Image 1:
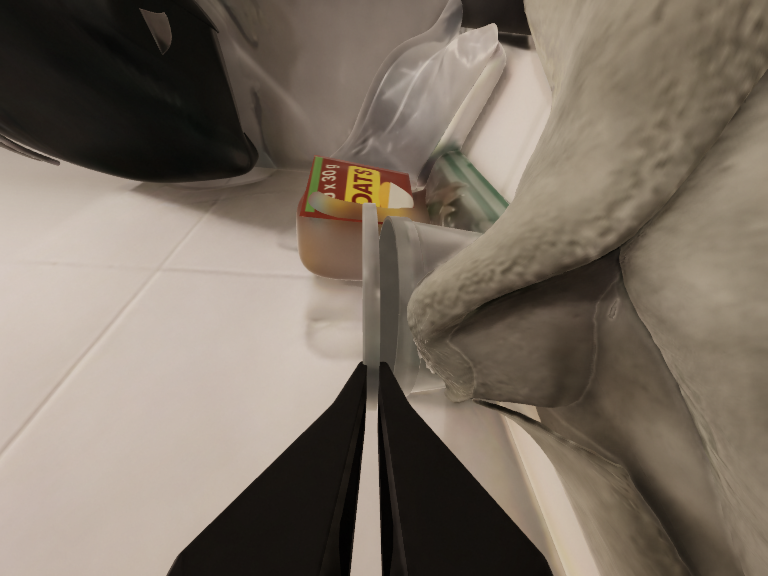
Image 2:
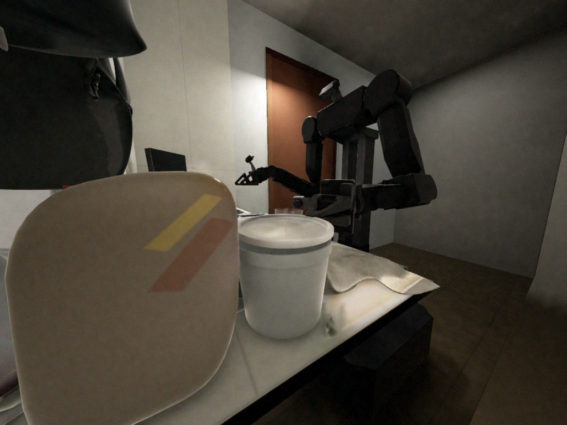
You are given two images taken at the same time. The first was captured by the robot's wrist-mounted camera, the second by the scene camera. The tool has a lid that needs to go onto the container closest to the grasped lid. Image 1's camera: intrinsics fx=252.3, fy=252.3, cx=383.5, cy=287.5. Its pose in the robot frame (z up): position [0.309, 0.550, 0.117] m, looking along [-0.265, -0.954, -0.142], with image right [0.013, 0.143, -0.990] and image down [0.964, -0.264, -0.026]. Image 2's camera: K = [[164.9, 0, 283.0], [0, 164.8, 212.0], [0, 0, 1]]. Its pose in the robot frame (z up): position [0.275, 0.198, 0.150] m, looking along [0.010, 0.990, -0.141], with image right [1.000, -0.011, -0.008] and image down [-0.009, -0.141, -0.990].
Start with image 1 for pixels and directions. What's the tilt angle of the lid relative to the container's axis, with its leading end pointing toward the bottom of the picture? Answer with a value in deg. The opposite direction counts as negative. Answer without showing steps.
-1

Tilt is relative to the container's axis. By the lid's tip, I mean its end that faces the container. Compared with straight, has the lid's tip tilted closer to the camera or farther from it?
Closer to the camera.

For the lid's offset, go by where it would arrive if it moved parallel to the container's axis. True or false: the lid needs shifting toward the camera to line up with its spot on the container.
False

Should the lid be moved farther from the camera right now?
Yes
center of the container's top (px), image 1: (382, 304)
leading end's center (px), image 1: (373, 304)
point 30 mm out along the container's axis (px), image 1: (335, 303)
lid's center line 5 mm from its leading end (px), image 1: (365, 304)
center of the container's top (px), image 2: (282, 236)
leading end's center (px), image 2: (284, 228)
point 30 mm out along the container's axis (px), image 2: (282, 211)
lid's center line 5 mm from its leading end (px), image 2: (284, 224)
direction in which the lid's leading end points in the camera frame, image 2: [0.00, 0.98, 0.20]
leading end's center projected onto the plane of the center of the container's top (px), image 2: (284, 234)
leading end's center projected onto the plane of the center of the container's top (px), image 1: (384, 304)

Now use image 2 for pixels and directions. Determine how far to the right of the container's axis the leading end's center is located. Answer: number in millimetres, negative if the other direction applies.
2.3

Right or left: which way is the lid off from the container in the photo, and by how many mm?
Right, 2.3 mm
